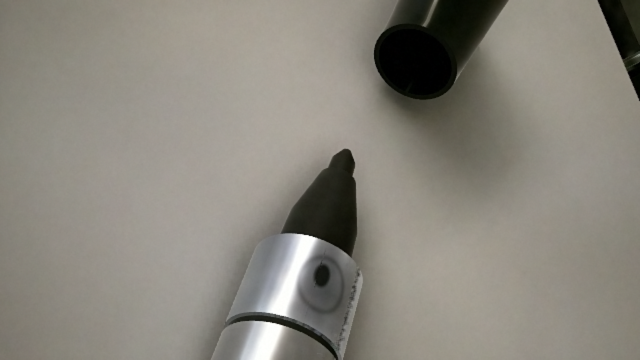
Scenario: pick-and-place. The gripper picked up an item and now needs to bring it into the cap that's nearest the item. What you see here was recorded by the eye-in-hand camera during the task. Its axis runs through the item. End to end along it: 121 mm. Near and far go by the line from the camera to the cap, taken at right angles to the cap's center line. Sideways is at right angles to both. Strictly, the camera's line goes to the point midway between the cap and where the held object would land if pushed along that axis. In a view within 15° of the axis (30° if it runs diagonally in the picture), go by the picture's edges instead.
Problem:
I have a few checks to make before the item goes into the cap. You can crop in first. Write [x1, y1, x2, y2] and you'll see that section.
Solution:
[220, 0, 540, 320]
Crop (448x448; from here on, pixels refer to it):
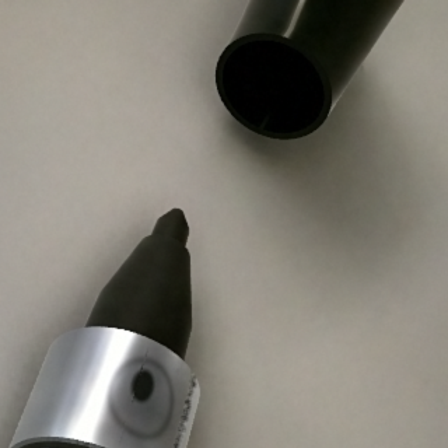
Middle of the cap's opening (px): (272, 88)
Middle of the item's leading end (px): (177, 211)
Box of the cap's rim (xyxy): [222, 40, 324, 132]
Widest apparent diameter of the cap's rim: 108 px
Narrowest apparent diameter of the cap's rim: 86 px
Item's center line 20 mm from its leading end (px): (132, 347)
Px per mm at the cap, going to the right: 7.9
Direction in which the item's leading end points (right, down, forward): [0.25, -0.71, 0.65]
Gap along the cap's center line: 22.9 mm
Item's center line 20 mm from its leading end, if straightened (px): (97, 333)
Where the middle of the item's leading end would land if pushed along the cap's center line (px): (249, 101)
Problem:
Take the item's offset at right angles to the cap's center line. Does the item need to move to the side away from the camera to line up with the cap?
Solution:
No
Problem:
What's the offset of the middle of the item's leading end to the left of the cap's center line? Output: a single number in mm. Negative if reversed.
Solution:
+1.5
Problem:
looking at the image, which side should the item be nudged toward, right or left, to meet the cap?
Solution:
right
